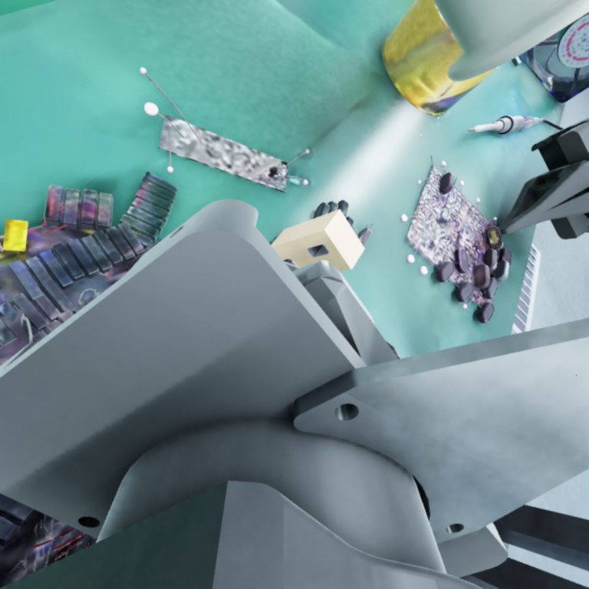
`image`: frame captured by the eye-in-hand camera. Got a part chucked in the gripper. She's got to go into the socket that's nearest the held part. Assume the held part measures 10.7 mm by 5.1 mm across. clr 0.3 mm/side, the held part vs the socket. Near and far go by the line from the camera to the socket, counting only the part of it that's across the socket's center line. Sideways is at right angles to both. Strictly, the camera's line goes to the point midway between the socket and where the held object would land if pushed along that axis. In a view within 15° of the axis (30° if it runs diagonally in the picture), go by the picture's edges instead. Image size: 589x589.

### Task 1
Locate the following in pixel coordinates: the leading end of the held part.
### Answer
(291, 262)

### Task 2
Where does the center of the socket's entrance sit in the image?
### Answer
(317, 250)

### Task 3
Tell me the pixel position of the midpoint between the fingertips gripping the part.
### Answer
(278, 276)

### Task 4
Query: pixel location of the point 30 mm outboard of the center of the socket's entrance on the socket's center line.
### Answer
(287, 292)

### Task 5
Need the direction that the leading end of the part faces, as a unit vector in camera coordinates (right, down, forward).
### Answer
[0.56, -0.72, 0.42]

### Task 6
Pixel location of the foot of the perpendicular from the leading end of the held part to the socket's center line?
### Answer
(300, 274)

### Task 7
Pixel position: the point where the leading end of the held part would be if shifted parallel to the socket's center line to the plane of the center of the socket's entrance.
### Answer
(309, 238)

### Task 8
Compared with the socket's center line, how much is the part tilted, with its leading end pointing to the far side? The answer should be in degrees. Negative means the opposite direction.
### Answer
-6

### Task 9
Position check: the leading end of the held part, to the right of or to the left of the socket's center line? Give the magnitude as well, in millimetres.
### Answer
left, 7.1 mm

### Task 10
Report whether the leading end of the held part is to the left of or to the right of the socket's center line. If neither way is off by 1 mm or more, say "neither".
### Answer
left

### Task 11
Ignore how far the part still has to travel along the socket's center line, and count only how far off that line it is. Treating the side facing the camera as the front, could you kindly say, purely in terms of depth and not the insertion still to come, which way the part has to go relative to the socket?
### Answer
Toward the back

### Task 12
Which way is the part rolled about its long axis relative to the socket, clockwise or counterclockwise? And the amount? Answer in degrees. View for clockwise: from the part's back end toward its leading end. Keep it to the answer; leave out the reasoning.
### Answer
counterclockwise, 1°

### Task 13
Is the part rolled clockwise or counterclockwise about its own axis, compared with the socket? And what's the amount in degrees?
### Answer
counterclockwise, 1°

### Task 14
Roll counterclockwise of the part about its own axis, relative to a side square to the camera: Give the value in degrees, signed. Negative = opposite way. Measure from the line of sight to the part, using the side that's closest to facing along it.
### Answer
-22

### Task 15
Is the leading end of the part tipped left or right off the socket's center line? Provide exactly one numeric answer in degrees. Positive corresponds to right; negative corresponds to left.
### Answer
2

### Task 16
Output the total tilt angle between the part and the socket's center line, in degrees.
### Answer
6°
